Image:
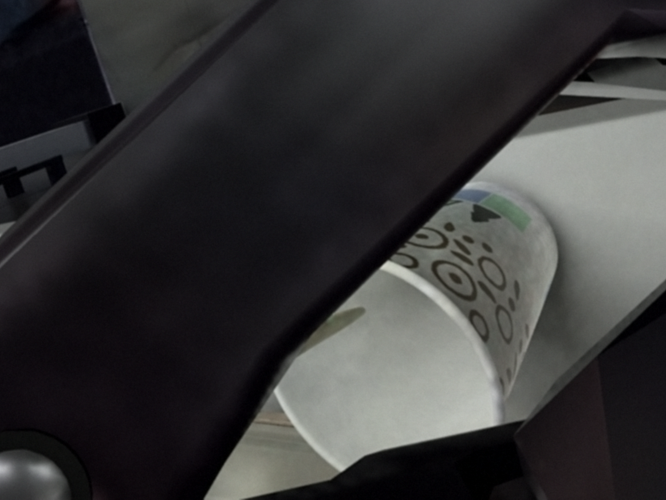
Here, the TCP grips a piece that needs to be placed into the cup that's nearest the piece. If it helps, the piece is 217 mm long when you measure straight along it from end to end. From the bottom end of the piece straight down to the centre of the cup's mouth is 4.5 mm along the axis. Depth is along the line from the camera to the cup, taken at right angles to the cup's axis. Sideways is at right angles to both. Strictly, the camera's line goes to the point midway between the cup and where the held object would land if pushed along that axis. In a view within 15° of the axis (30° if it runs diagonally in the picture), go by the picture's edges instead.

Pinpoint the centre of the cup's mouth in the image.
[370, 380]

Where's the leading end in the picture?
[361, 310]

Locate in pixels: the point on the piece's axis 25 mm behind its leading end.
[340, 325]

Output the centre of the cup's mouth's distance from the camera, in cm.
26.9 cm

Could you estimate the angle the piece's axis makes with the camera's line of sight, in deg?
17

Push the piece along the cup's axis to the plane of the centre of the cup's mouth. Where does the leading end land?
[368, 304]

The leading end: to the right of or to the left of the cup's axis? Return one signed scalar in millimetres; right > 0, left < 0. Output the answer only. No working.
-17.1

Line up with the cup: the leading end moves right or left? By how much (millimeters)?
17.1 mm right

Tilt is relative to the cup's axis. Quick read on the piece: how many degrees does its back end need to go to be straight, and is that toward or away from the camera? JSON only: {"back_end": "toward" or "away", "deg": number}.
{"back_end": "away", "deg": 24}

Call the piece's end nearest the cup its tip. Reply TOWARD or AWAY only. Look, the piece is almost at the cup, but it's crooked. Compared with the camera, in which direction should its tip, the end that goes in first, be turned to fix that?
TOWARD

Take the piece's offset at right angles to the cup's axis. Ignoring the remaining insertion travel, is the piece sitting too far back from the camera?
No.

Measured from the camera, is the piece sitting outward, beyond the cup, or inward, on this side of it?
Inward
